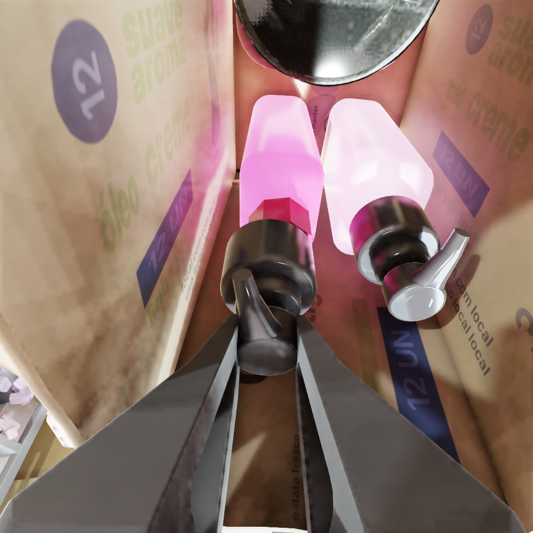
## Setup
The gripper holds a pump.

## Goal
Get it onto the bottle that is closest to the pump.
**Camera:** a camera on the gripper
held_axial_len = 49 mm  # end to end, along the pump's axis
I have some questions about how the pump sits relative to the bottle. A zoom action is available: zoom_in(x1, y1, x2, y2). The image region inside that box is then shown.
zoom_in(150, 170, 380, 400)
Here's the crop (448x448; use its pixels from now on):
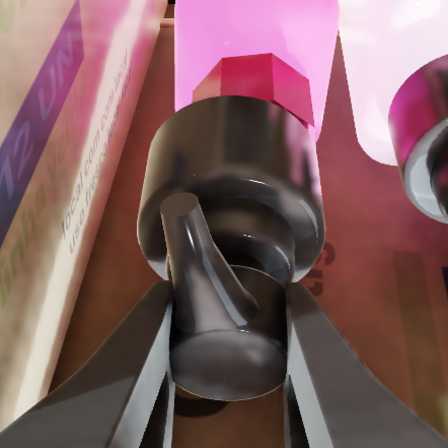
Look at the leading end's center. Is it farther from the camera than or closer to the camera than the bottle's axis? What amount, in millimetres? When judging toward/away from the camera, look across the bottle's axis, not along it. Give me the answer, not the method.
4 mm closer
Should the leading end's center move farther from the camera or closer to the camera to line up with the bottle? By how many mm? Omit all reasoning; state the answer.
4 mm farther
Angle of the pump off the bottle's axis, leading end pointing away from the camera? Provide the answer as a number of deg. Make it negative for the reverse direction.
0
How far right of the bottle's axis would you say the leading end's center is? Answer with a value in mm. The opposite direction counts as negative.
-4
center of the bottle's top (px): [253, 154]
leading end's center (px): [232, 166]
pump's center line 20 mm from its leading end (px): [231, 234]
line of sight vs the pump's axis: 40°
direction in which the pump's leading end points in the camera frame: [0.02, -0.66, 0.75]
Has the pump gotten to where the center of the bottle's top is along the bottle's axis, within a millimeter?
no
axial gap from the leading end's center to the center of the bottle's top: 9 mm
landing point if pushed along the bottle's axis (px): [233, 140]
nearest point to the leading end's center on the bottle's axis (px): [253, 179]
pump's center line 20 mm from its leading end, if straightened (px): [230, 233]
